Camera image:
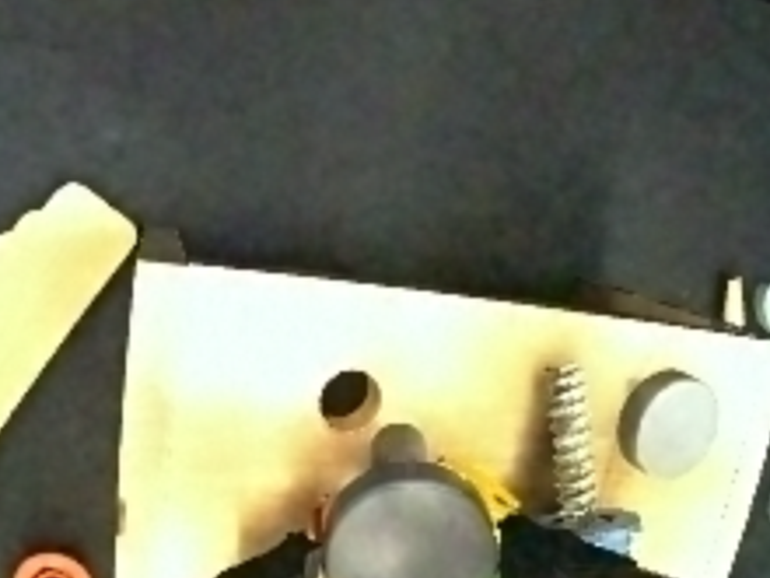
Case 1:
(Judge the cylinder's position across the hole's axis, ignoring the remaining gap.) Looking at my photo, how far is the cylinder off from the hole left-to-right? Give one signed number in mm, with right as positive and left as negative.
+9.0 mm

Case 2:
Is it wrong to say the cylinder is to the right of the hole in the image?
No

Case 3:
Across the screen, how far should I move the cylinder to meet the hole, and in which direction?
9.0 mm to the left

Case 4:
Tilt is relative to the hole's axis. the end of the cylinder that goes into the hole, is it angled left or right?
right

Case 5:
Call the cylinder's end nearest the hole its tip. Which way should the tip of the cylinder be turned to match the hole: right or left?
Left

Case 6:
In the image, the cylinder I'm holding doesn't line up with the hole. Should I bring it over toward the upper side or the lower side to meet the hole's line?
upper
